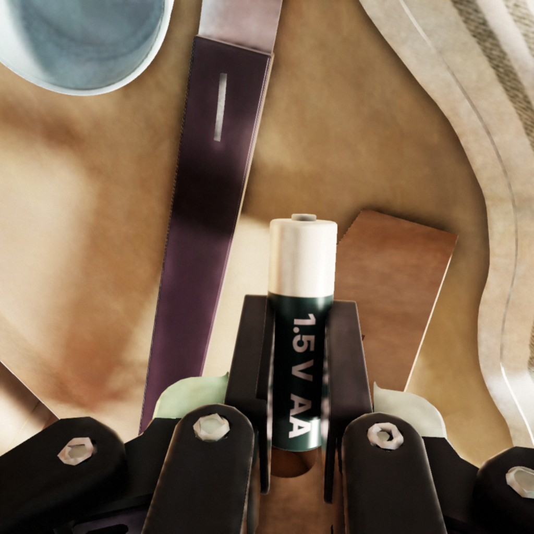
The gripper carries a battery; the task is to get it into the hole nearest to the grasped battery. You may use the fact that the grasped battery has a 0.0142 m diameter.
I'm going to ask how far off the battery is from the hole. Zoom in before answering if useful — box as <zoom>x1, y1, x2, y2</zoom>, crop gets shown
<zoom>170, 200, 500, 530</zoom>
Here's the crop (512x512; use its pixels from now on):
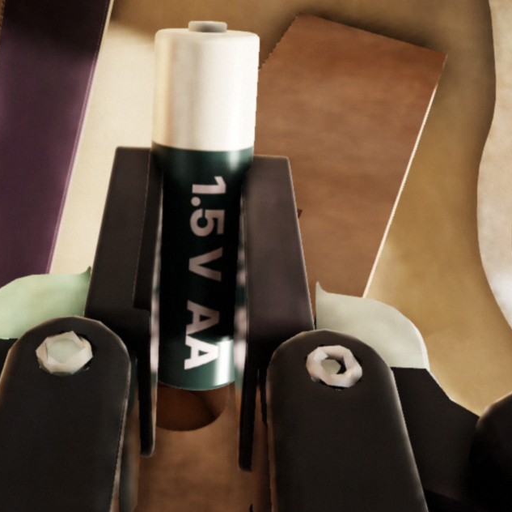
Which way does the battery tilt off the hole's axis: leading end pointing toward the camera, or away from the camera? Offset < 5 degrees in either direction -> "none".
toward
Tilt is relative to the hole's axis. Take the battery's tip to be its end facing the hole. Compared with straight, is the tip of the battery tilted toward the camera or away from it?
The tip is tilted 26.5° toward the camera.
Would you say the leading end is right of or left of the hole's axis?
right
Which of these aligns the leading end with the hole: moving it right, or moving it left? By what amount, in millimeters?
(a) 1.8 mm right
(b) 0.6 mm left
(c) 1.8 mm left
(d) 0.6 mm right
c
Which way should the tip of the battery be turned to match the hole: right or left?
Left
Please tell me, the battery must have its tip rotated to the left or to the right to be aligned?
To the left.
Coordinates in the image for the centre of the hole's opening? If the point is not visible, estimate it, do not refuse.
[177, 383]
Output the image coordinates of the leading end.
[191, 372]
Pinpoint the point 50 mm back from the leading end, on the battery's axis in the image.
[207, 24]
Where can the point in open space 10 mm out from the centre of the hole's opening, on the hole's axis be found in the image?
[184, 339]
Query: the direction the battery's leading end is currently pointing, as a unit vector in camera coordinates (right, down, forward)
[-0.04, 0.99, 0.14]
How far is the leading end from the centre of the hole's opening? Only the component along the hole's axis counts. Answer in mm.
3.1 mm
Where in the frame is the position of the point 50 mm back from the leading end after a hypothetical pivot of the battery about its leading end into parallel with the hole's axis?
[242, 87]
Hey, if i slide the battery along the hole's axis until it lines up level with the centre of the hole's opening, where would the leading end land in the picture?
[189, 385]
